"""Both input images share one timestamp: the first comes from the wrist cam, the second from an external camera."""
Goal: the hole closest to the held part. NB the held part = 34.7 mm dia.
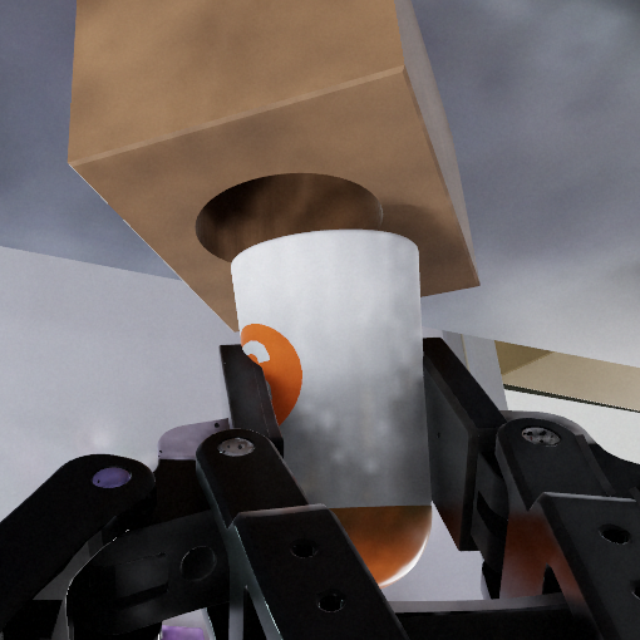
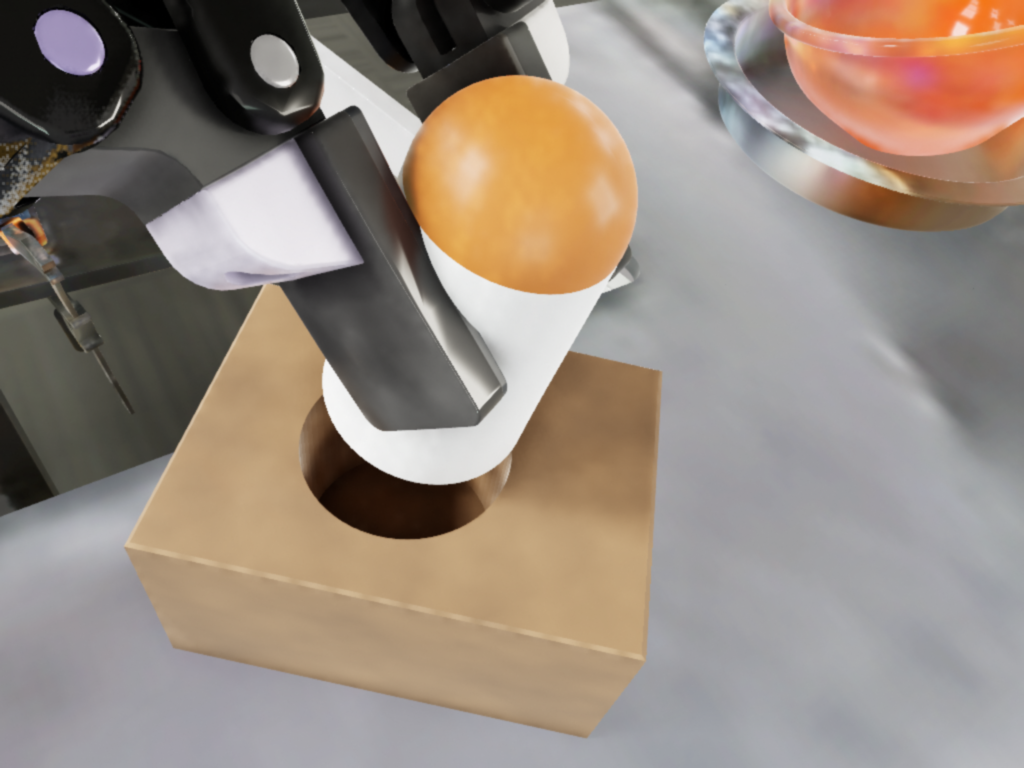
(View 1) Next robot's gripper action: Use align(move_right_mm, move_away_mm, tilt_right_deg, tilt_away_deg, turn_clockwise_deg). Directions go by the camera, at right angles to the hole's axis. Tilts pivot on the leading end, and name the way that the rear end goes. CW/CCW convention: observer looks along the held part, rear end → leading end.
align(-6.0, 0.1, 0, -12, 0)
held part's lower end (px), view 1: (322, 257)
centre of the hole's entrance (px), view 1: (287, 225)
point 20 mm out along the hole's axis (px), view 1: (295, 318)
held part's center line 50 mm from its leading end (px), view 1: (347, 532)
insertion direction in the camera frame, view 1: [0.00, -0.89, 0.46]
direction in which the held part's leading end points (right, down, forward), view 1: [-0.03, -0.96, 0.27]
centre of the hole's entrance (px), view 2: (407, 444)
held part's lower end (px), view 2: (426, 392)
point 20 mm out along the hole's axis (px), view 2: (413, 370)
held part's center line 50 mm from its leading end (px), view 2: (529, 176)
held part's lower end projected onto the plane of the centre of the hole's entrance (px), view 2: (423, 419)
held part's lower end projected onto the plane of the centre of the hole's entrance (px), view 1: (319, 222)

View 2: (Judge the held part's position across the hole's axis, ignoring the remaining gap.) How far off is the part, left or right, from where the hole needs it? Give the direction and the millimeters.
2.4 mm right
